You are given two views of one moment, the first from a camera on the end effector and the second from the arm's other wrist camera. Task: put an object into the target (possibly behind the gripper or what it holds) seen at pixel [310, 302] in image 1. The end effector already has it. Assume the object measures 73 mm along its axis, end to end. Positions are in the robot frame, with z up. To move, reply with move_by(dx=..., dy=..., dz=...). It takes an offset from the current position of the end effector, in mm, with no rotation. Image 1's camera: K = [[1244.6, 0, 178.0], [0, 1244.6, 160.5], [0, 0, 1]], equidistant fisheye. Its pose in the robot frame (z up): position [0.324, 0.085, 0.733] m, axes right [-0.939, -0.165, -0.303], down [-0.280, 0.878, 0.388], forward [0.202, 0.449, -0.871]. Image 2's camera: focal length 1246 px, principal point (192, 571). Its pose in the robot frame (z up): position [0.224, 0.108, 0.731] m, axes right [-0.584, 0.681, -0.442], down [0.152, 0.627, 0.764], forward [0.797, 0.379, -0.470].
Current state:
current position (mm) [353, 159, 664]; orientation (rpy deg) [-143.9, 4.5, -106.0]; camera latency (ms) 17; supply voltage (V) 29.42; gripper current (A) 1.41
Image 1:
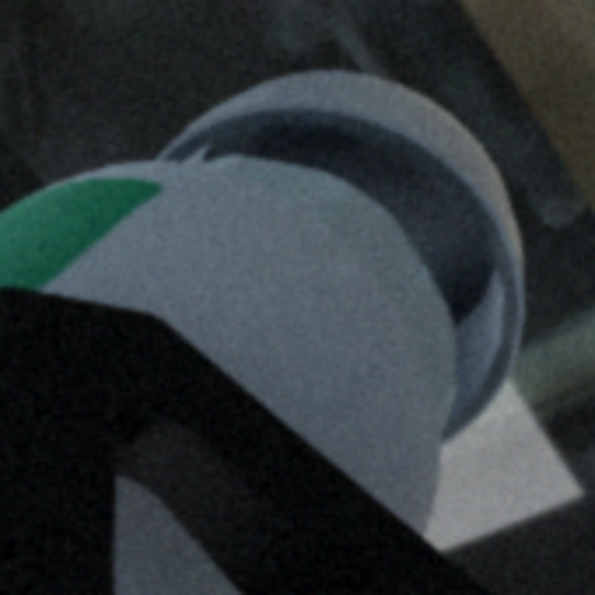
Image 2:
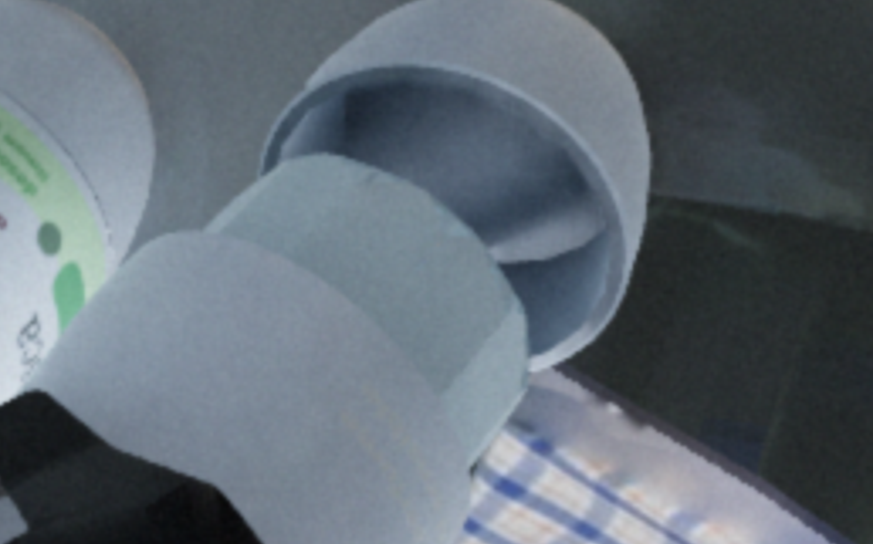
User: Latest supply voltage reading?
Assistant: 29.42 V
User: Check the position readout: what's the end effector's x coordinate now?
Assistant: 353 mm
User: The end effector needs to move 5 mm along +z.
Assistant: move_by(dx=0, dy=0, dz=5)
